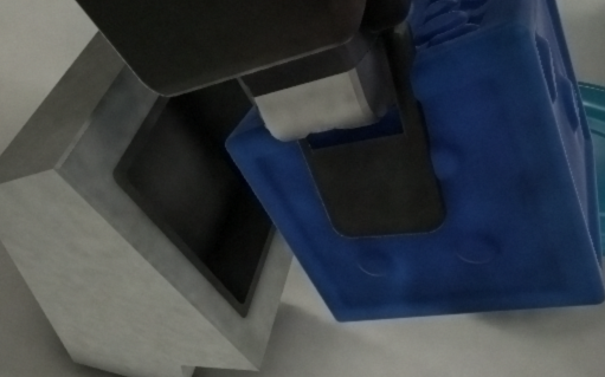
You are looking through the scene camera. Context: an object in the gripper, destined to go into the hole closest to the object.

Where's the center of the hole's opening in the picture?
(224,174)
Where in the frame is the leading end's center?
(319,175)
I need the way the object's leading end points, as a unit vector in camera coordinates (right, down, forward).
[-0.75, 0.15, 0.65]
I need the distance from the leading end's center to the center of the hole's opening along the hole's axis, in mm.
28.9
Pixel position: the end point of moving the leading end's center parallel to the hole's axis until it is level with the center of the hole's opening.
(227,192)
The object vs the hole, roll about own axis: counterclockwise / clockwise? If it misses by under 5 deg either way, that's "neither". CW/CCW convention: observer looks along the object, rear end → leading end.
Clockwise
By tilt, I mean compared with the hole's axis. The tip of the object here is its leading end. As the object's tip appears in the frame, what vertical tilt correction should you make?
Tip tilted up
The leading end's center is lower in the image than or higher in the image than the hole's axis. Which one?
Lower
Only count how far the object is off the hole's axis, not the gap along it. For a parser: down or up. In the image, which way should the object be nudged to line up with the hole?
up
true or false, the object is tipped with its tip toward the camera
false
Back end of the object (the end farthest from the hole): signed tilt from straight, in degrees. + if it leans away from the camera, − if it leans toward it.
-4°
